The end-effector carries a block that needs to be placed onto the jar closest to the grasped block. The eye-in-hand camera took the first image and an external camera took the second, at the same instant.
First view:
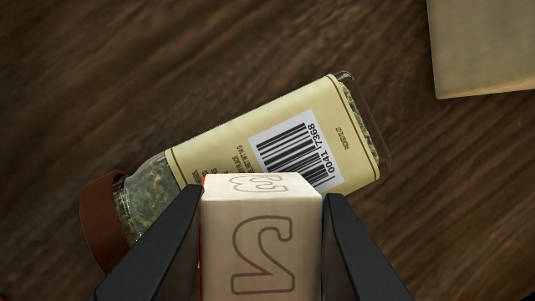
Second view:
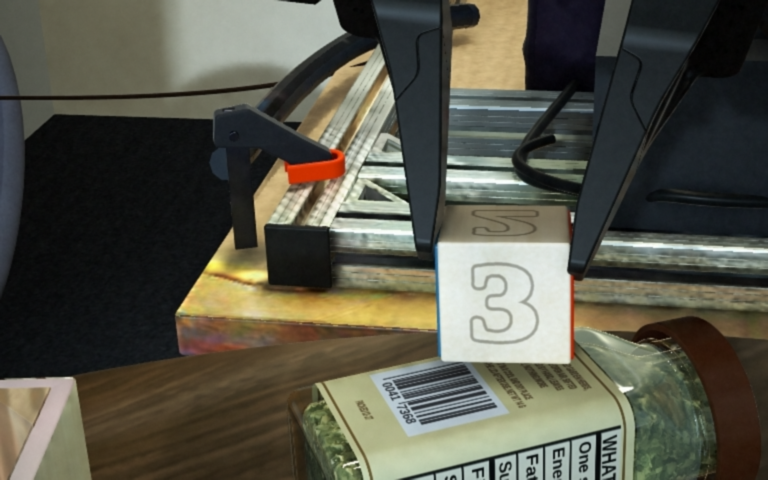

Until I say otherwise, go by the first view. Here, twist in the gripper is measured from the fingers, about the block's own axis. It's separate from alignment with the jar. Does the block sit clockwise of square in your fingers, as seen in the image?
No
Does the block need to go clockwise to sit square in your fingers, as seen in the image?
Yes
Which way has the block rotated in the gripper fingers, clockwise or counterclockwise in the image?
Counterclockwise
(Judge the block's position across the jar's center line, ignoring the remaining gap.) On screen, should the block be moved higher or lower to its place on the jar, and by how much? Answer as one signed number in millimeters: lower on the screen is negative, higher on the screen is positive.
+13 mm
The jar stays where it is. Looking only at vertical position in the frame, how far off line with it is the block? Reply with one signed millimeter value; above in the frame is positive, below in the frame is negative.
-13 mm
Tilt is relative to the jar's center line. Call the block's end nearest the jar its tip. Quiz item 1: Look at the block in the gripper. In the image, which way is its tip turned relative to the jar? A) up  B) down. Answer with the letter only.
A
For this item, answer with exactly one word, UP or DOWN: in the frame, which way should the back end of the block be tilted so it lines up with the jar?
UP
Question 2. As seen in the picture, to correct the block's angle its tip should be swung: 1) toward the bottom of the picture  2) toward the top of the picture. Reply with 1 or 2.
1
